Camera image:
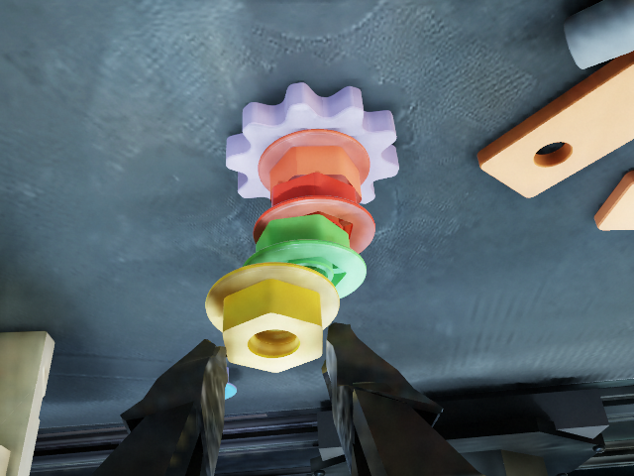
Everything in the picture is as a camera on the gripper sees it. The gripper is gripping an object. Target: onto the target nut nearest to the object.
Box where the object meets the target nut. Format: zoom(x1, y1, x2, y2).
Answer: zoom(160, 100, 460, 400)
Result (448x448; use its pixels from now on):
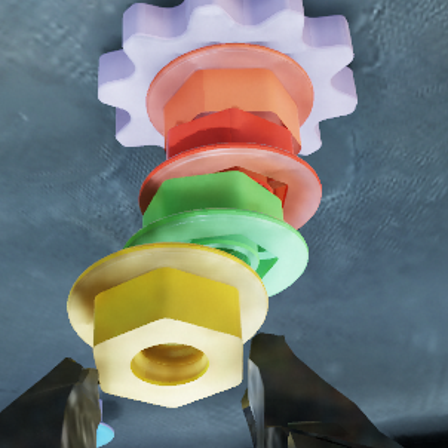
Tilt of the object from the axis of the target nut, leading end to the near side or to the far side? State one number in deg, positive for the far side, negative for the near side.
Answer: +9.1
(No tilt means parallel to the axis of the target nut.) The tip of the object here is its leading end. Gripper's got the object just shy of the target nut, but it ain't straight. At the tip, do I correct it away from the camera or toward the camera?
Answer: Toward
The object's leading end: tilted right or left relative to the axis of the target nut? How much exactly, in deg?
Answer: 0.3° left
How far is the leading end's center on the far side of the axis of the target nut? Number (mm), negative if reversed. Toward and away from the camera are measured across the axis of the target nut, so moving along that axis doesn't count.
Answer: -4
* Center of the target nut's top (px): (214, 267)
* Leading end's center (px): (168, 303)
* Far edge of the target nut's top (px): (214, 310)
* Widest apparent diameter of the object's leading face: 199 px
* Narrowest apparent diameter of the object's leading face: 118 px
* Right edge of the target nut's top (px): (309, 263)
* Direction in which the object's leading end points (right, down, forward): [-0.07, -0.74, 0.67]
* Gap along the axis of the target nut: 9 mm
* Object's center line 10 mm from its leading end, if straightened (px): (169, 356)
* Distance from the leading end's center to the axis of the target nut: 9 mm
